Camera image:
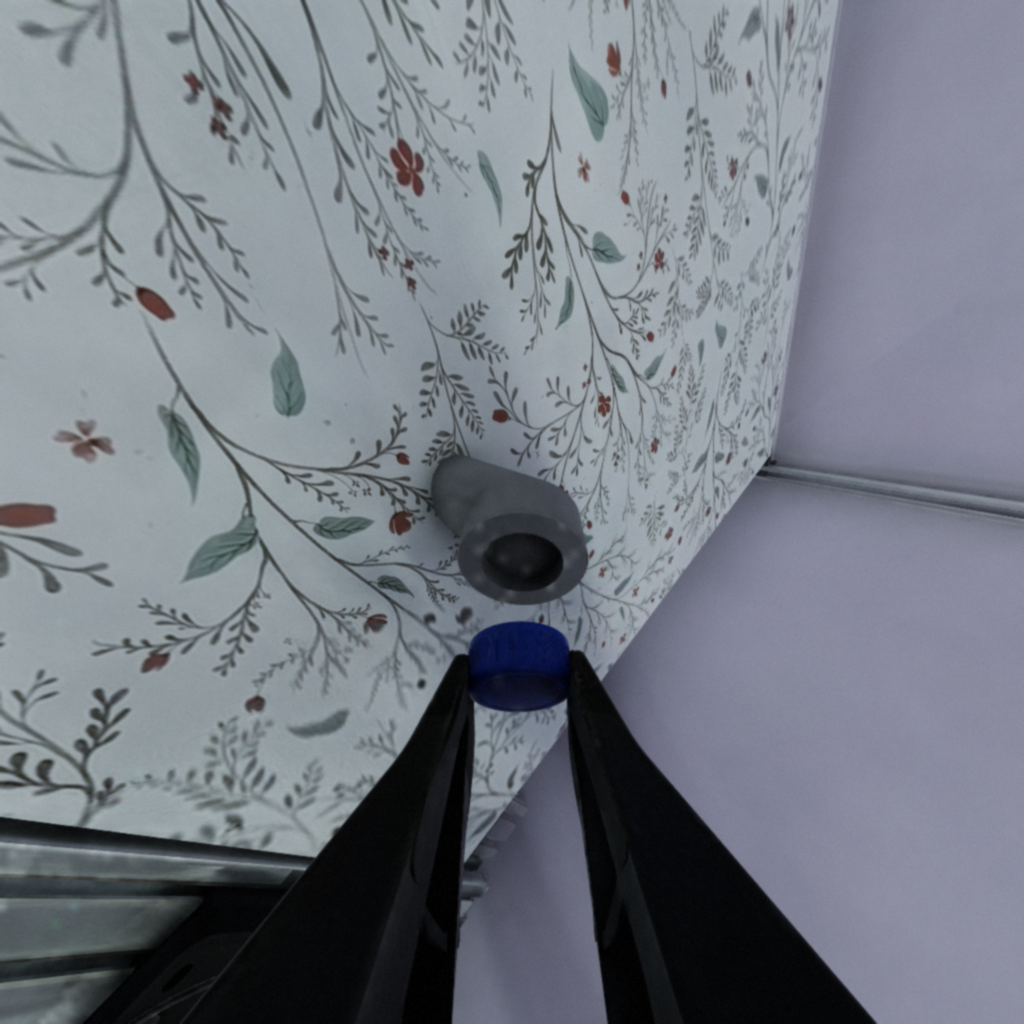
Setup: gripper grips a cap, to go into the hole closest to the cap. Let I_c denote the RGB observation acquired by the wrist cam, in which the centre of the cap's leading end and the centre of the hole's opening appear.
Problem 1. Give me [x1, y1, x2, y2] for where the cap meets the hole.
[390, 480, 620, 710]
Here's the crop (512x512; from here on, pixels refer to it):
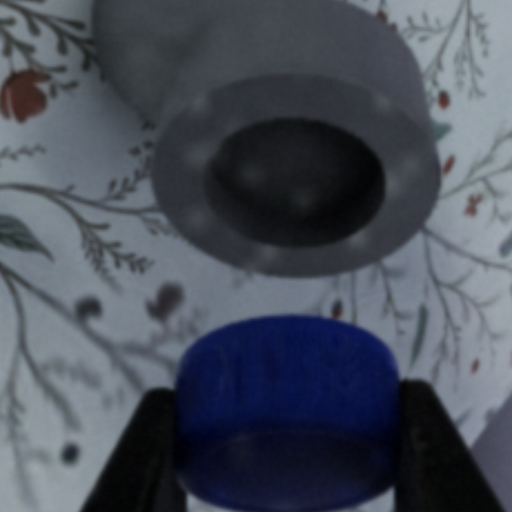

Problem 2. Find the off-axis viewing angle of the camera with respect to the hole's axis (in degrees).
46 degrees

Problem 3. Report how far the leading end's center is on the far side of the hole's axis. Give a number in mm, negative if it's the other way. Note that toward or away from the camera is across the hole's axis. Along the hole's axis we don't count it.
0.6

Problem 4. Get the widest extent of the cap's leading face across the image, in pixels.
222 px

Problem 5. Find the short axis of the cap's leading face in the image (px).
114 px

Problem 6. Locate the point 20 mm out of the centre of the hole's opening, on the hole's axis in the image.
(290, 283)

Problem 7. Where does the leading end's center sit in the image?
(286, 377)

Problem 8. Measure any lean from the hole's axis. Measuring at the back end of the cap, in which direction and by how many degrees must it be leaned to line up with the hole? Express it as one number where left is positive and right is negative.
+4°

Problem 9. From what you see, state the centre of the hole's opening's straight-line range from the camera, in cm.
12.6 cm

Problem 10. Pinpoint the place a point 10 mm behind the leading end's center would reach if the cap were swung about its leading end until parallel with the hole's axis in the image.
(284, 452)

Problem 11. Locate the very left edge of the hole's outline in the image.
(202, 184)

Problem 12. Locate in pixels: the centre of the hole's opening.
(293, 188)

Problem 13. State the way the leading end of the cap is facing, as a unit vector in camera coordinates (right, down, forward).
[-0.01, -0.63, 0.78]

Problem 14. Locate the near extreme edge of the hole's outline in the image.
(296, 118)

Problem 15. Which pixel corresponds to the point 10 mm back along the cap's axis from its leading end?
(289, 454)
